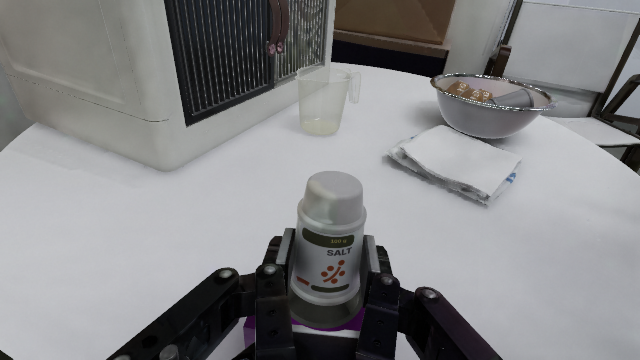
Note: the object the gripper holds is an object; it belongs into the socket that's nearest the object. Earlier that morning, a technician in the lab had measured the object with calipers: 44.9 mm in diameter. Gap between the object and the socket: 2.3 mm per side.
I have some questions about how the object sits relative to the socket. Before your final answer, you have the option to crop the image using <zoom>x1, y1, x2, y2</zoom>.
<zoom>210, 130, 420, 340</zoom>
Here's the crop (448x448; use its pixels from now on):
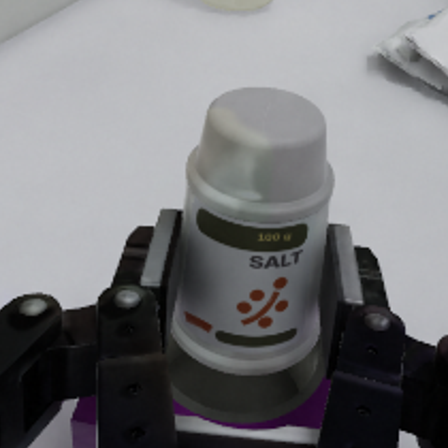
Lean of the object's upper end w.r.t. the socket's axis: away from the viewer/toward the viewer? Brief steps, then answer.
If it were straight, the object would be seen about 39° from end-on
It's seen about 46° from end-on
Its upper end leans 46 - 39 = 7° away from the viewer, so its lower end points toward the viewer
Answer: Away
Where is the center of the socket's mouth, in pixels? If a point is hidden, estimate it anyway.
(236, 335)
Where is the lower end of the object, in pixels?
(243, 315)
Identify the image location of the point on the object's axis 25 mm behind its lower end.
(251, 246)
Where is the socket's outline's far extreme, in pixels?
(245, 273)
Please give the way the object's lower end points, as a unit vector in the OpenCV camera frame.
[-0.08, 0.89, 0.45]
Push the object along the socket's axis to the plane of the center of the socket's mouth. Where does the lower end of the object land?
(240, 335)
